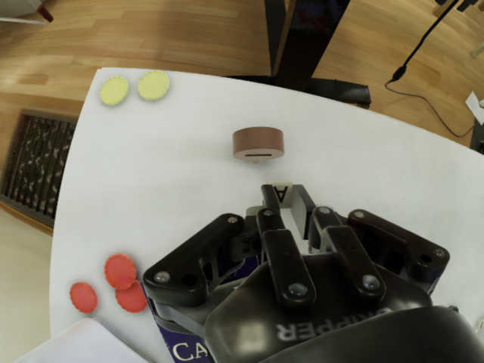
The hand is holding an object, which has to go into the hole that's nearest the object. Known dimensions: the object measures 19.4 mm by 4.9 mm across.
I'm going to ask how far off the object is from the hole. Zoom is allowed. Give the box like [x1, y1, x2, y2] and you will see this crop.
[230, 100, 350, 220]
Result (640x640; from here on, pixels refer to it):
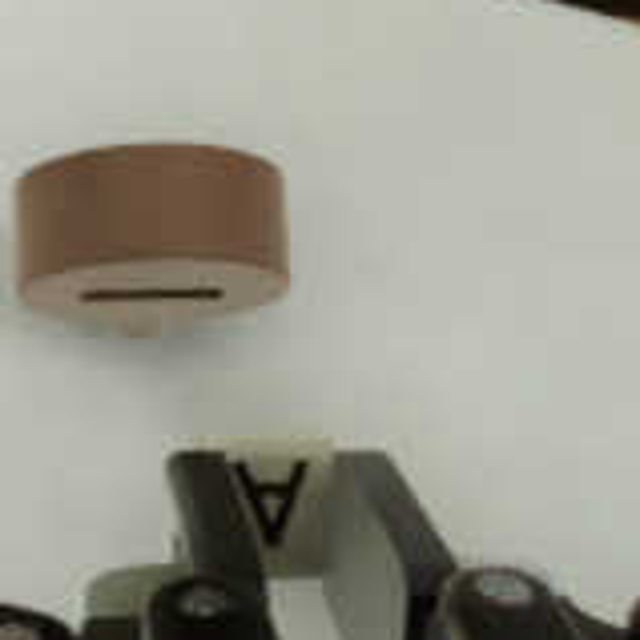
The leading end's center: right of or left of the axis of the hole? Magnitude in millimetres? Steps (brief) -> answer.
Leading end at (266, 433), hole at (153, 294)
Gap along the axis ≈ 21.1 mm
Pushed straight in, it lands at (257, 277)
Its miss has a component of 105.1 px right
Scale that way ≈ 7.27 px/mm
Offset = 105.1 / 7.27 = 14.5 mm
=> Right, 14.5 mm
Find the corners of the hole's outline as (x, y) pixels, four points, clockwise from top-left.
(81, 291), (227, 288), (222, 298), (80, 301)
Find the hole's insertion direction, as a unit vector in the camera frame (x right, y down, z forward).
[-0.03, -0.99, 0.13]
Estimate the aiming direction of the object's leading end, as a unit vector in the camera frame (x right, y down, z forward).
[-0.02, -0.99, 0.14]
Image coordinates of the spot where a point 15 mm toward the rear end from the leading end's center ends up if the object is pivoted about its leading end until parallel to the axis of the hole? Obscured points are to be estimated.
(271, 547)
